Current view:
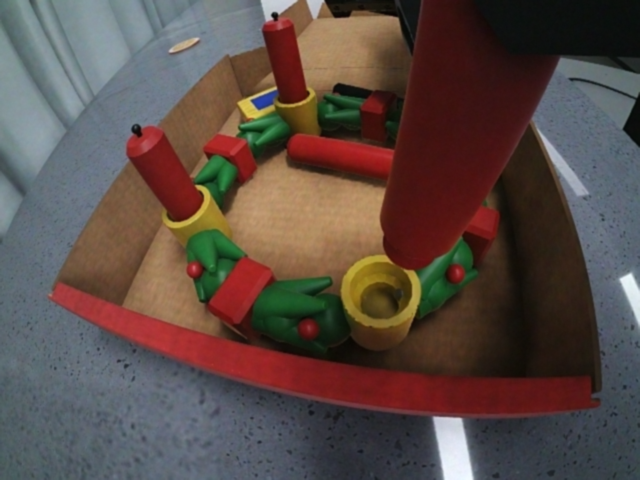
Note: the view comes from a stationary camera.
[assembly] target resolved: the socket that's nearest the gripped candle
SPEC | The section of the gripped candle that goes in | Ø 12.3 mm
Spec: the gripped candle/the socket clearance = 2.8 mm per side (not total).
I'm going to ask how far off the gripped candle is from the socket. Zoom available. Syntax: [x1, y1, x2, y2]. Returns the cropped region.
[230, 100, 590, 460]
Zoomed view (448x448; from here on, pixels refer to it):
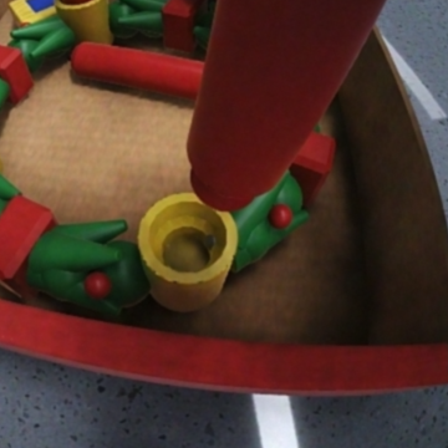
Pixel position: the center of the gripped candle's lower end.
(222, 183)
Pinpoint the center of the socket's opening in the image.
(187, 235)
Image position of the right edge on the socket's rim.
(226, 240)
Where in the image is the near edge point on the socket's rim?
(181, 272)
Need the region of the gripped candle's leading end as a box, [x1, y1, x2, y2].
[189, 155, 255, 215]
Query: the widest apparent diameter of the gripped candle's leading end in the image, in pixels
68 px
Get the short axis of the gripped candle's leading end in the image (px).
58 px
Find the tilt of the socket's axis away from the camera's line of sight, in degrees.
25 degrees
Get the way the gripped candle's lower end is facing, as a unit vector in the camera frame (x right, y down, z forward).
[0.02, 0.50, 0.86]
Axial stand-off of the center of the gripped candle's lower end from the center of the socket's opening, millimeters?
25.2 mm
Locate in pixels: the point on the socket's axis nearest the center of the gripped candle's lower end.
(191, 175)
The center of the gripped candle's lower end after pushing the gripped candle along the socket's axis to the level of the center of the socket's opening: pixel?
(211, 242)
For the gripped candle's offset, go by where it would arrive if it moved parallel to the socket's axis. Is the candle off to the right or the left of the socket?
It's off to the right.
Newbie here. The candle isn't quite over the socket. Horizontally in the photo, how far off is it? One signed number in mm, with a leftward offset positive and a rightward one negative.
-5.6 mm
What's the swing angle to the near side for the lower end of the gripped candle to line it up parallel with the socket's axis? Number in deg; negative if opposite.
3
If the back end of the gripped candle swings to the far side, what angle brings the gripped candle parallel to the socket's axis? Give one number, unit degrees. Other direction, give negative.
3
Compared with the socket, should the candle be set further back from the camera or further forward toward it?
Further back
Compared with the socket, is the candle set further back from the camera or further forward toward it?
Further forward
